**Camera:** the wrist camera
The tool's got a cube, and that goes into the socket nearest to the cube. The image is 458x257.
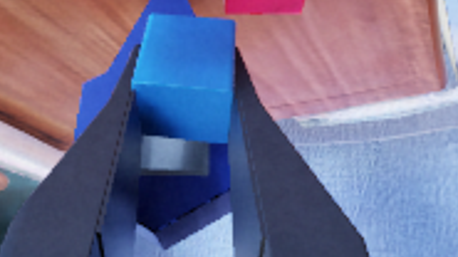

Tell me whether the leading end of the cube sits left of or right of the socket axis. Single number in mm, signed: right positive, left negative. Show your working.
Leading end at (188, 104), socket at (160, 127)
Gap along the axis ≈ 9.1 mm
Pushed straight in, it lands at (189, 114)
Its miss has a component of 31.6 px right
Scale that way ≈ 2.77 px/mm
Offset = 31.6 / 2.77 = 11.4 mm
=> +11.4
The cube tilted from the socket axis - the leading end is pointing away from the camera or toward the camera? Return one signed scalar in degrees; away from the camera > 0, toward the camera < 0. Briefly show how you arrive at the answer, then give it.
Leading end at (188, 104)
20 mm back along its center line: (187, 67)
If it were straight, that would be at (183, 77)
The difference has a component of 9.1 px away from the camera
At about 2.78 px/mm, that's 9.1 / 2.78 = 3.3 mm
Its back end leans asin(3.3 / 20) = 9° that way, so its leading end points toward the camera
=> -9
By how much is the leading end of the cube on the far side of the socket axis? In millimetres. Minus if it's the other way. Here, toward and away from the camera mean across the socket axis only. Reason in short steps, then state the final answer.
Leading end at (188, 104), socket at (160, 127)
Gap along the axis ≈ 9.1 mm
Pushed straight in, it lands at (189, 114)
Its miss has a component of 5.6 px away from the camera
Scale that way ≈ 2.56 px/mm
Offset = 5.6 / 2.56 = 2.2 mm
=> +2.2
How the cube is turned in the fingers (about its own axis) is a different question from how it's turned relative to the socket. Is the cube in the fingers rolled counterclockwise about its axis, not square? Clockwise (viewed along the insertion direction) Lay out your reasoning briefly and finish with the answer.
Across its leading end, its midline runs from (146, 100) to (230, 108)
Square in the fingers, that would run from (145, 103) to (230, 104)
So it's rolled about 6° clockwise
=> no
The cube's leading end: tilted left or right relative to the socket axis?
left
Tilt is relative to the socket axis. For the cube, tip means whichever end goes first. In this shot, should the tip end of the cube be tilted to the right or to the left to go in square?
It should be tilted to the right.
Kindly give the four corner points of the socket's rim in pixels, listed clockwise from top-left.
(122, 89), (204, 89), (202, 169), (112, 168)
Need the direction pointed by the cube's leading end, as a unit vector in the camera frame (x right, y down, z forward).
[0.02, 0.68, 0.73]
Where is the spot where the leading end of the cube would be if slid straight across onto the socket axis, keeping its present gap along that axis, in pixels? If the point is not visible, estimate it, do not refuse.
(157, 117)
